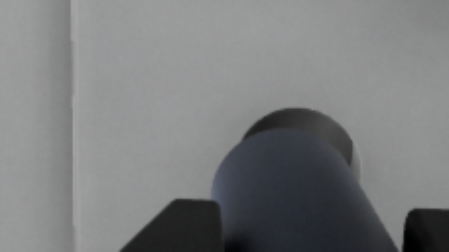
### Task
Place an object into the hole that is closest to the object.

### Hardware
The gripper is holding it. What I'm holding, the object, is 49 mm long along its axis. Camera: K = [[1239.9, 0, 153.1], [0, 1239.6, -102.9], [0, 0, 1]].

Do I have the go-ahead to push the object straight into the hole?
Not yet. Tilt the object's rear end 4° left, pivoting on its leading end. Shift the object 2 mm right and 5 mm down in the image. Then slide it straight in.
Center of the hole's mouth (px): (297, 169)
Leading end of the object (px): (283, 200)
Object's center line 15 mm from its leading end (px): (296, 238)
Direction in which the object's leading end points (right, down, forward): [0.02, 0.00, 1.00]
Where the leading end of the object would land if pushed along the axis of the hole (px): (279, 134)
